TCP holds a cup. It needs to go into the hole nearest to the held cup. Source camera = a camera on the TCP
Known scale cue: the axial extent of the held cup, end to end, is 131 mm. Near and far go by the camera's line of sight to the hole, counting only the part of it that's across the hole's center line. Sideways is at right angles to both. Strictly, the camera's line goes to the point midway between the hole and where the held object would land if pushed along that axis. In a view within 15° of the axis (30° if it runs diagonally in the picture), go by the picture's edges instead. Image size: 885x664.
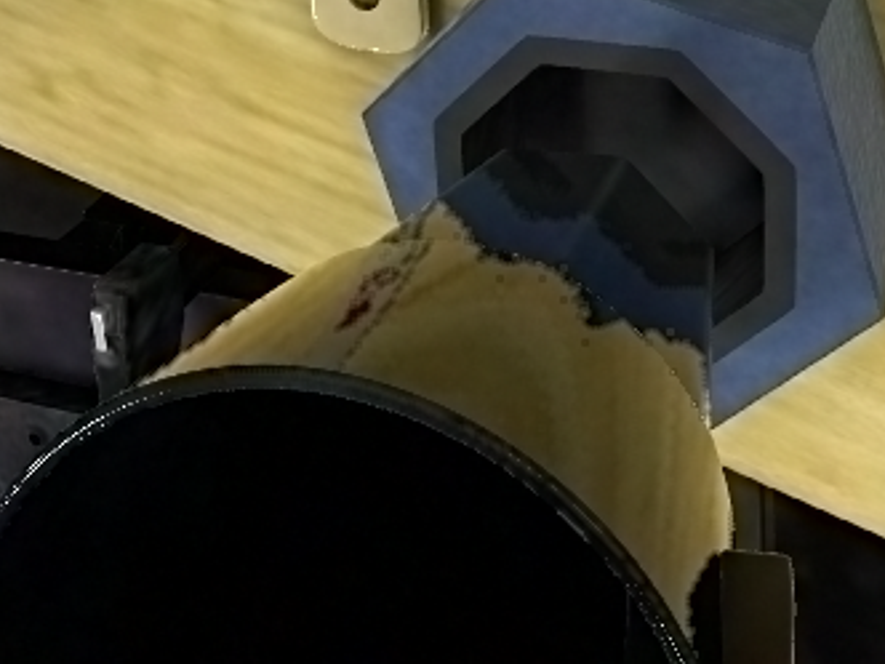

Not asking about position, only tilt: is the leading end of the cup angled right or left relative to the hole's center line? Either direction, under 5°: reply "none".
none
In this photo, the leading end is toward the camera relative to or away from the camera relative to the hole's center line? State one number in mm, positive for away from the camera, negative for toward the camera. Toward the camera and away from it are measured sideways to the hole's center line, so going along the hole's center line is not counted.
0
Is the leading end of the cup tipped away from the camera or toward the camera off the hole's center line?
away
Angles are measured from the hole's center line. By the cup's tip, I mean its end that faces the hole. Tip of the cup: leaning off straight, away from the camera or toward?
Away
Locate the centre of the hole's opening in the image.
(607, 211)
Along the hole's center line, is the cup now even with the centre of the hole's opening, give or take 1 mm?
no
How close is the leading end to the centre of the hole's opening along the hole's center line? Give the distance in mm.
29 mm
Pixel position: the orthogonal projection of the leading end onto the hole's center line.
(561, 294)
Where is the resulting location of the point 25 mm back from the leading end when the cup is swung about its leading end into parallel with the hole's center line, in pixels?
(516, 379)
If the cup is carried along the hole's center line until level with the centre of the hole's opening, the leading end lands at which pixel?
(610, 211)
